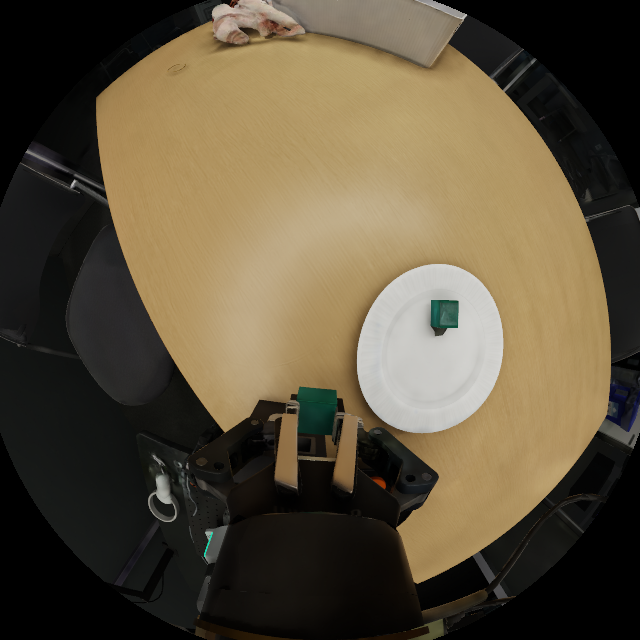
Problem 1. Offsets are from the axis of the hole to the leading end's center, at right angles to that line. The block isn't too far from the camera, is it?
No, it isn't.
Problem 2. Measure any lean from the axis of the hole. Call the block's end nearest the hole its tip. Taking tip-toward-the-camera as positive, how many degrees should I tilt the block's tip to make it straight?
10 degrees
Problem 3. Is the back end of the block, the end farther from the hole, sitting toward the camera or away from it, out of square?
Toward the camera
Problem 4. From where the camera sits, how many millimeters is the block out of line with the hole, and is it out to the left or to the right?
16.9 mm, to the right
